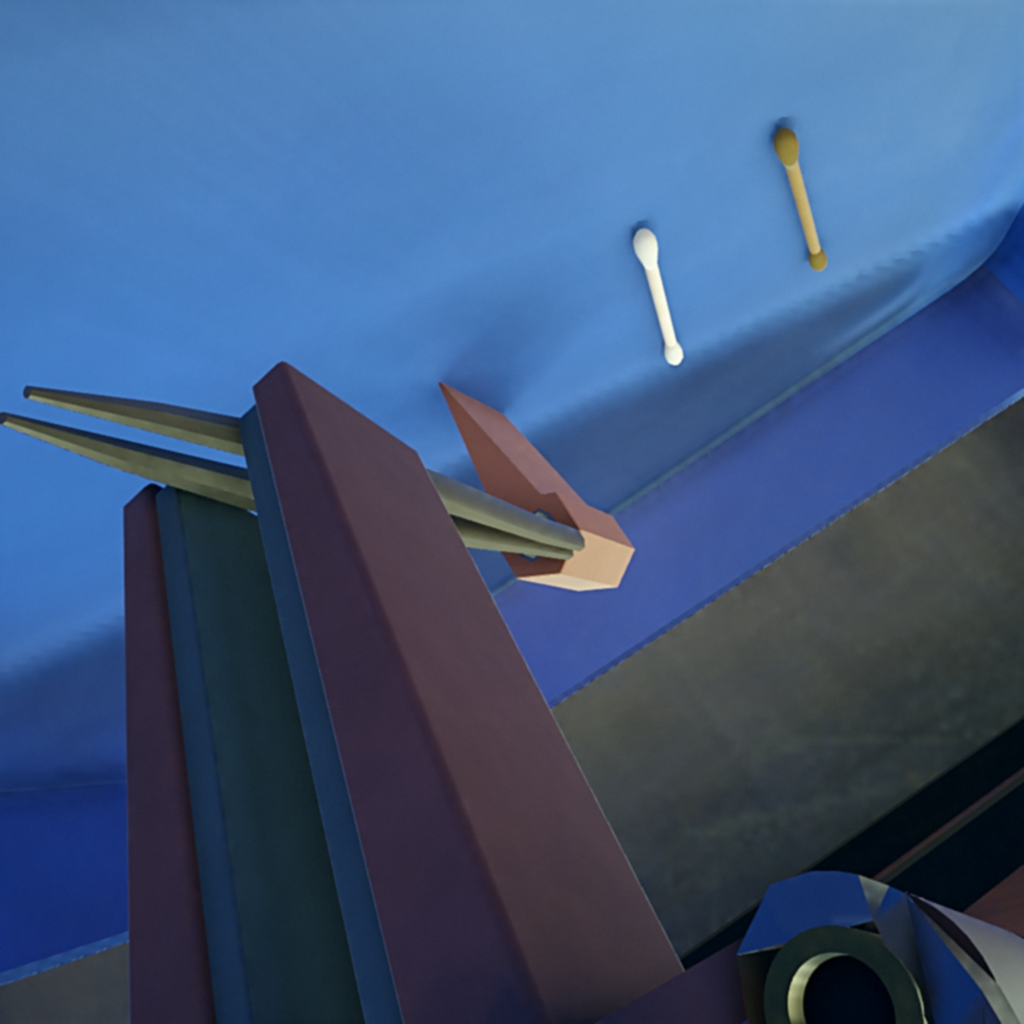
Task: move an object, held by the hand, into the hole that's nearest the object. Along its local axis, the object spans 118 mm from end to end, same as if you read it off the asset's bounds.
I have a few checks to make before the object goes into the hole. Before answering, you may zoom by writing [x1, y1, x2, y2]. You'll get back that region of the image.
[500, 450, 690, 640]
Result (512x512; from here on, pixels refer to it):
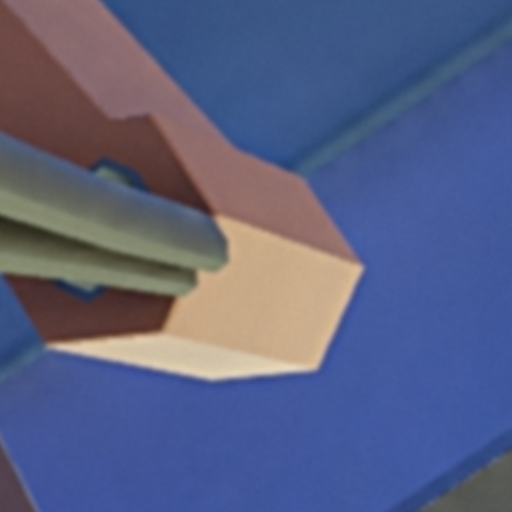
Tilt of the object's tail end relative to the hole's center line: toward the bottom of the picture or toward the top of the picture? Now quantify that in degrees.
1.4° down
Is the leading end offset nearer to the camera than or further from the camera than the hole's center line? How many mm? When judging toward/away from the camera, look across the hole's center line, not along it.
8.2 mm nearer
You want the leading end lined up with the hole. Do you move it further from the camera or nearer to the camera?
further
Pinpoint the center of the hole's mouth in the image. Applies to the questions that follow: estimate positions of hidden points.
(96, 229)
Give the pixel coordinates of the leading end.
(189, 252)
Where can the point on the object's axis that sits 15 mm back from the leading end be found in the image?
(106, 232)
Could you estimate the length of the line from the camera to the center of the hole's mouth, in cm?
18.3 cm
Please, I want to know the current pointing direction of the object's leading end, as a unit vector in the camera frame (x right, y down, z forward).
[0.42, 0.12, 0.90]
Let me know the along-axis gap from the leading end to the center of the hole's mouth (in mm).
1.6
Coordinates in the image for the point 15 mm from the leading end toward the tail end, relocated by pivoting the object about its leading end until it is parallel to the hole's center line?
(105, 226)
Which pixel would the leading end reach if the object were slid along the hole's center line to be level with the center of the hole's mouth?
(197, 255)
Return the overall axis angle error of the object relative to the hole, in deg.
1.5
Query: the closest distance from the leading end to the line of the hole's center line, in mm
8.2
